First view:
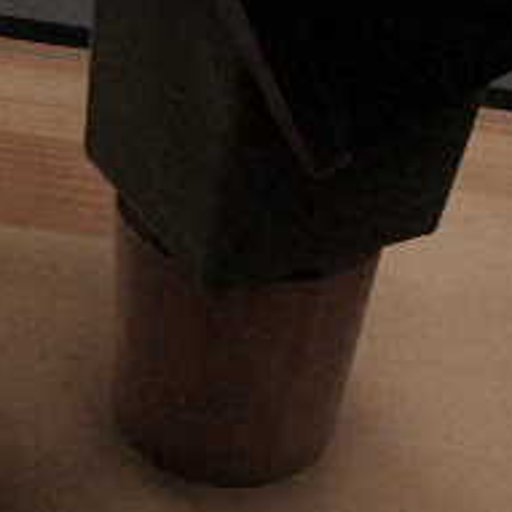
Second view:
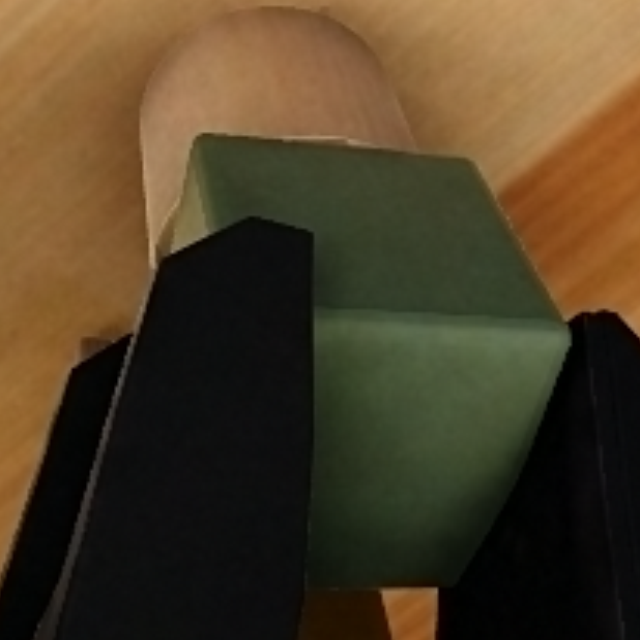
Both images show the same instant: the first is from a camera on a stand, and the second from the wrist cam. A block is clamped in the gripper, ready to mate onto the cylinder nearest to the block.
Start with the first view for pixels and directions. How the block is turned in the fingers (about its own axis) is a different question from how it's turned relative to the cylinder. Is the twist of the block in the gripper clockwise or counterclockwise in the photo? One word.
counterclockwise
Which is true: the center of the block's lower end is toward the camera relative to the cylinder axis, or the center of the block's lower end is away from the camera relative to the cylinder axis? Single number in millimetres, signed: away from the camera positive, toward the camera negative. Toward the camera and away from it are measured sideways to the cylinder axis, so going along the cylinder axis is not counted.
0
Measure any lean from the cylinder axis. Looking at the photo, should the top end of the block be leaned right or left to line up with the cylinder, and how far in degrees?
Left, 2°
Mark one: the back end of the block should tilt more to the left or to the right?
left
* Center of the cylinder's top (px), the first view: (252, 201)
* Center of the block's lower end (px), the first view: (257, 191)
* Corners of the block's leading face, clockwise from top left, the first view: (78, 150), (293, 117), (442, 233), (205, 299)
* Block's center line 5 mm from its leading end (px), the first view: (265, 149)
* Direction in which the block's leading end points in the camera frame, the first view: [-0.15, 0.82, 0.55]
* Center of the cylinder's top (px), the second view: (304, 266)
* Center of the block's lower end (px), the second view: (309, 271)
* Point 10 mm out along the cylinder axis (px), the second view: (320, 330)
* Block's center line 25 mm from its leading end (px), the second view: (363, 448)
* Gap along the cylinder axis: 1 mm
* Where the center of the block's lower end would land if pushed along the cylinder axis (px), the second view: (307, 263)
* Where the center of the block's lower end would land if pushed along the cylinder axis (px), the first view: (256, 201)
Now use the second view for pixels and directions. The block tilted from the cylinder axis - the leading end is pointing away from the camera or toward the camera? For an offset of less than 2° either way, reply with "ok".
ok
